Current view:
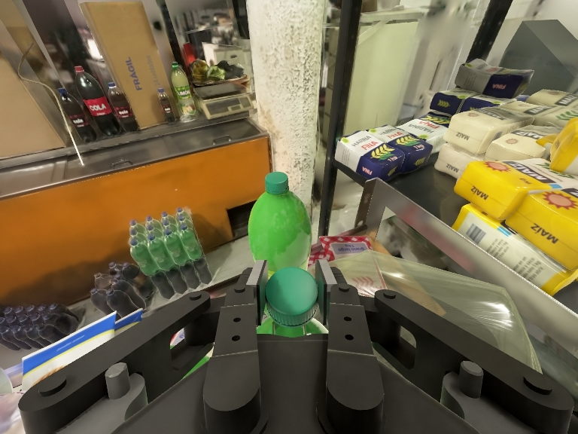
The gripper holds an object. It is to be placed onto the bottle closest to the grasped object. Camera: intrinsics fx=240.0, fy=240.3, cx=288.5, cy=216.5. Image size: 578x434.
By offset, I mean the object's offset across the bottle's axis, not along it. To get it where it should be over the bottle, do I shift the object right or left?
left
